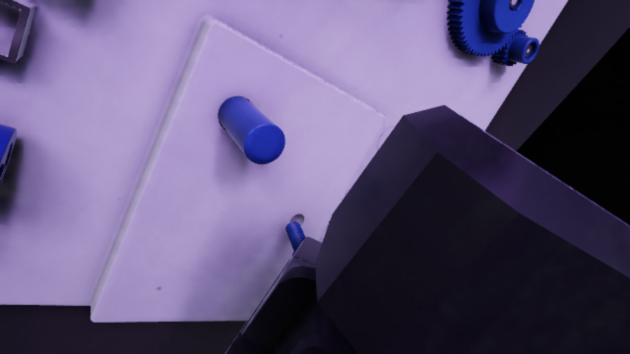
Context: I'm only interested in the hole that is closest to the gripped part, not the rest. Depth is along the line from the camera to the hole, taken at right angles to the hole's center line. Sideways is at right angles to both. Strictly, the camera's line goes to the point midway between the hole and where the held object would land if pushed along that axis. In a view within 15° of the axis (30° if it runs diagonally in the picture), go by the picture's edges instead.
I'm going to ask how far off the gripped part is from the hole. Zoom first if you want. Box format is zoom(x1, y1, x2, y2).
zoom(240, 190, 340, 290)
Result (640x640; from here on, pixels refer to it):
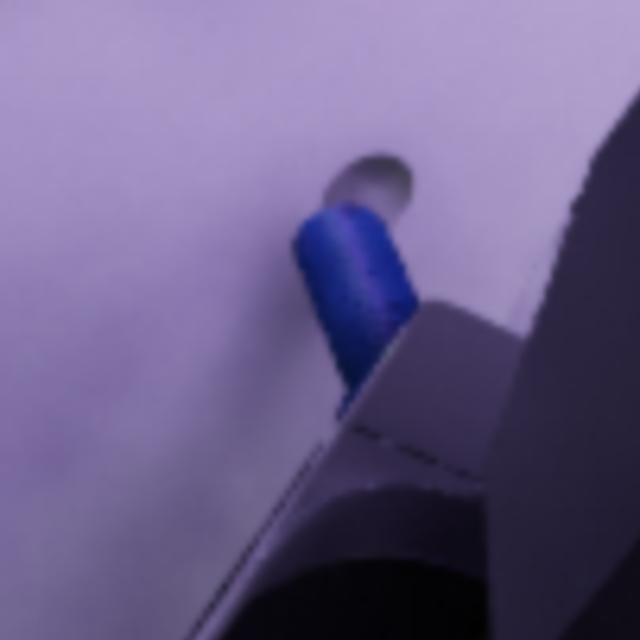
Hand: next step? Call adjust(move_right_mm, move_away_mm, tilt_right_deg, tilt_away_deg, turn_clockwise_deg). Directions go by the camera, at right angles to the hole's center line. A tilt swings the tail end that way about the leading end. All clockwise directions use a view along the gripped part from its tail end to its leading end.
adjust(4.1, 5.2, 9, -1, 0)
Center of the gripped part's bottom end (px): (339, 238)
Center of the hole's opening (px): (368, 198)
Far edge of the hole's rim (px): (390, 227)
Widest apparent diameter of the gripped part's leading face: 98 px
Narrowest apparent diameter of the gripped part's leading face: 67 px
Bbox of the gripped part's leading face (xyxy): [292, 201, 385, 274]
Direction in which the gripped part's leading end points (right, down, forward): [-0.34, -0.54, 0.77]
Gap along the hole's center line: 7.0 mm
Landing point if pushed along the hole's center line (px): (305, 193)
